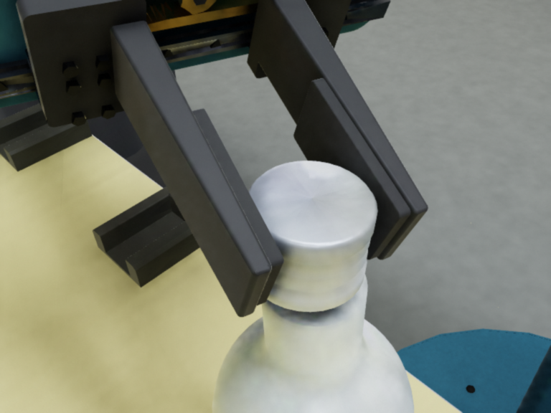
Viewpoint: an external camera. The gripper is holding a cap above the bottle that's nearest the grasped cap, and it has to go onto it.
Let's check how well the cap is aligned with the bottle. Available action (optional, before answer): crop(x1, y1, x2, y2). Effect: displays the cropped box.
crop(180, 130, 420, 370)
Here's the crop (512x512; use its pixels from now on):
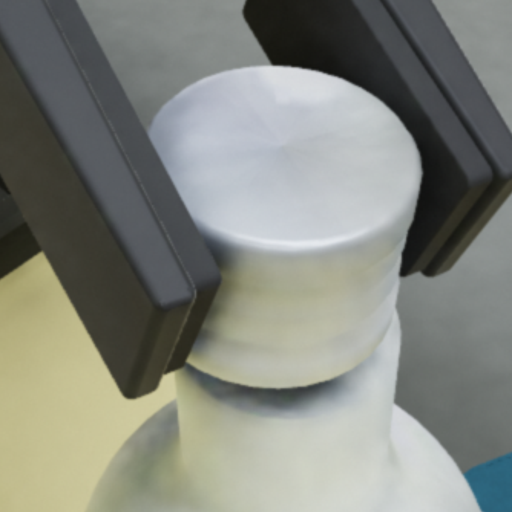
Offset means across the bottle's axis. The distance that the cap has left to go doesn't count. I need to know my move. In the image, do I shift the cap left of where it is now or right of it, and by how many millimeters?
Right of it, 2 mm
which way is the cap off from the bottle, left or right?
left
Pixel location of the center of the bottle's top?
(285, 327)
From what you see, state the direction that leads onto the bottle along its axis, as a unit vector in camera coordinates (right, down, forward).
[0.04, 0.74, 0.68]
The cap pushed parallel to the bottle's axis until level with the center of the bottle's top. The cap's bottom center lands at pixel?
(267, 329)
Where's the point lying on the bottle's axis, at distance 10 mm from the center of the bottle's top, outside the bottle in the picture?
(285, 270)
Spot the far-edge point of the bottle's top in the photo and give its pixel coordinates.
(284, 243)
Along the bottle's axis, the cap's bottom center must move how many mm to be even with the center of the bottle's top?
7 mm
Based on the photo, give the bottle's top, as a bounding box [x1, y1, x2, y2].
[171, 244, 400, 421]
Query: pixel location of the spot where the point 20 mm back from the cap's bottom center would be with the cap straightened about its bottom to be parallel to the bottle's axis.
(266, 164)
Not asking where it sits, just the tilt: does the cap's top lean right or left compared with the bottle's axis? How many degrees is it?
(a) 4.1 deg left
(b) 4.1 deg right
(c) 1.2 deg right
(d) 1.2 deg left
b
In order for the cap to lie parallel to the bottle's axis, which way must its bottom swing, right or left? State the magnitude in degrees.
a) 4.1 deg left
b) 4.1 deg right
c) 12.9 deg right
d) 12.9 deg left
b
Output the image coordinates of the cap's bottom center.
(266, 292)
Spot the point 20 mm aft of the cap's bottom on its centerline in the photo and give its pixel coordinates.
(280, 162)
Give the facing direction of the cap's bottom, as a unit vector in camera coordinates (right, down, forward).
[-0.03, 0.74, 0.67]
